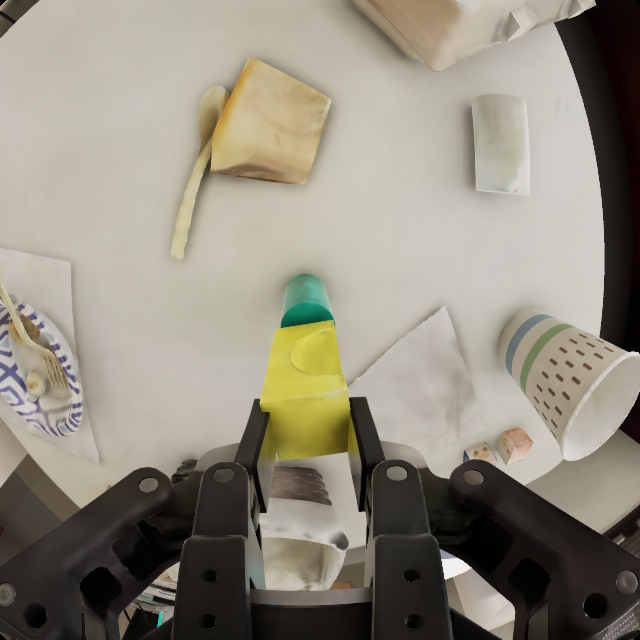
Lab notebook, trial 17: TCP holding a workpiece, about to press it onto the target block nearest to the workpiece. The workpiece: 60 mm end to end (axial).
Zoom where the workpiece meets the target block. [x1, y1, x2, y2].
[160, 250, 390, 480]
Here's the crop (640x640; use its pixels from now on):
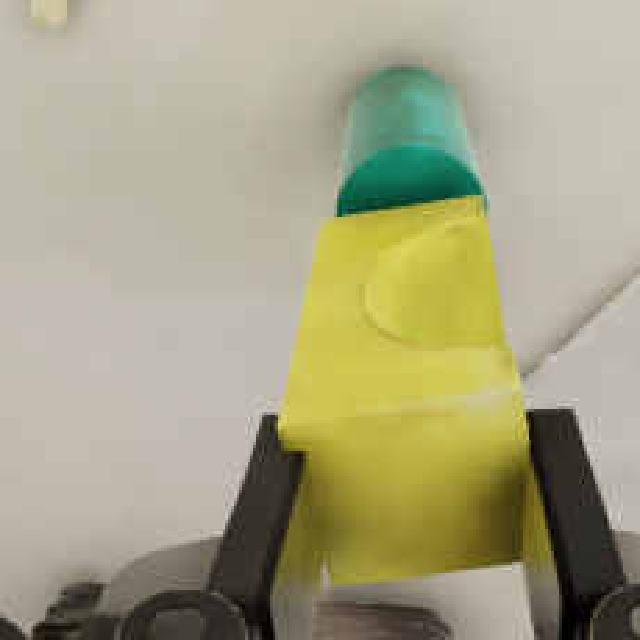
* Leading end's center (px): [414, 277]
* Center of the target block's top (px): [412, 219]
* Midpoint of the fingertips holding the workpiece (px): [421, 466]
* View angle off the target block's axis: 24 degrees
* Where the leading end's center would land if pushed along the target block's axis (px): [414, 270]
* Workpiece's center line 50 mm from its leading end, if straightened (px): [425, 450]
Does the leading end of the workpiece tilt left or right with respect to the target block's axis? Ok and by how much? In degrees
Right, 1 degree
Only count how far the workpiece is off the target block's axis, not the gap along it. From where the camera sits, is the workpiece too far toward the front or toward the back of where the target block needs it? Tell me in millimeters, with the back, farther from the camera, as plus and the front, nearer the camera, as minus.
+10.4 mm
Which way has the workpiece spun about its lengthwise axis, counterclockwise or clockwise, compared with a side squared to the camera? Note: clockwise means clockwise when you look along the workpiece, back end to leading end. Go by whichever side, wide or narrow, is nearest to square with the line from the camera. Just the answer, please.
Counterclockwise
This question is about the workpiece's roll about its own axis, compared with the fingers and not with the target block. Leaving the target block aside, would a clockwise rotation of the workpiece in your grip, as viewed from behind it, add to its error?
No
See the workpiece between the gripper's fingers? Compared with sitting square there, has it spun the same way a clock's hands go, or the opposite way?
It has spun the opposite way to a clock's hands, by 8°.
